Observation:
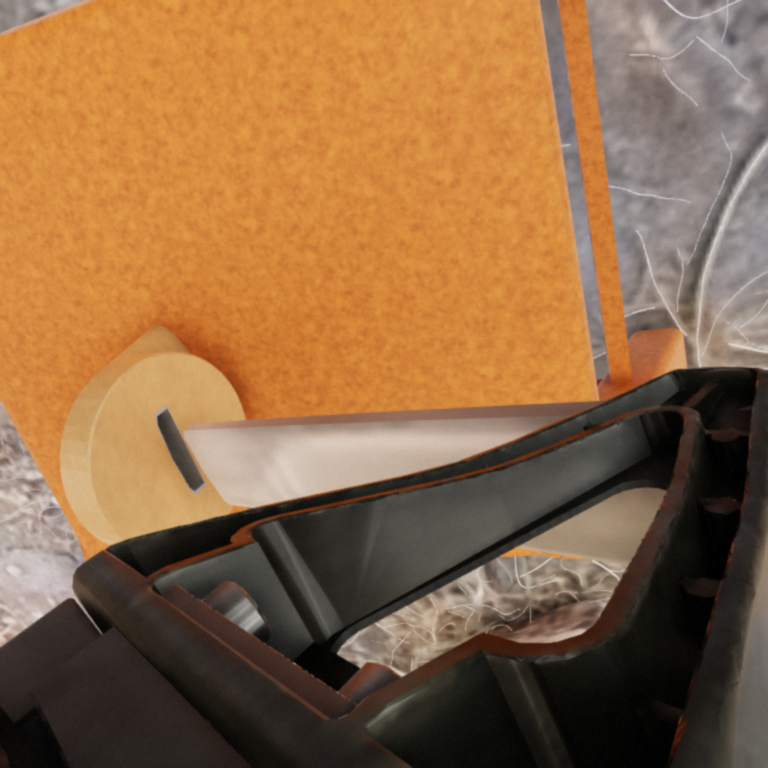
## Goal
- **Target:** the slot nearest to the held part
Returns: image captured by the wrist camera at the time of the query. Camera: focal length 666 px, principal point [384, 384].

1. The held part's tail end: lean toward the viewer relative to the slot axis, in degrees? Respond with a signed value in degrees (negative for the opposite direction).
+17.9

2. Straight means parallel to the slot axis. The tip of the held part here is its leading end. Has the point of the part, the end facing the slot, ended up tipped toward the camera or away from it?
Away from it

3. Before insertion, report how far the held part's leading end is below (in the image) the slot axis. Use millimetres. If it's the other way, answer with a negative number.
+3.7

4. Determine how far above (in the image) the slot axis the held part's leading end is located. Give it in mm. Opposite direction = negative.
-3.7

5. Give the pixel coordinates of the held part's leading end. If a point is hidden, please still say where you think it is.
[209, 466]

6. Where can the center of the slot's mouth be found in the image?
[179, 452]

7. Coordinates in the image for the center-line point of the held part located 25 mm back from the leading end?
[249, 468]

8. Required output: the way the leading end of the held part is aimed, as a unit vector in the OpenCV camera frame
[-0.65, 0.06, 0.76]

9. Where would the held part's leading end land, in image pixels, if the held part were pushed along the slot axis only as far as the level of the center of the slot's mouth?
[178, 463]

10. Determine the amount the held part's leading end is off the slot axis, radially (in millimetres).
3.7
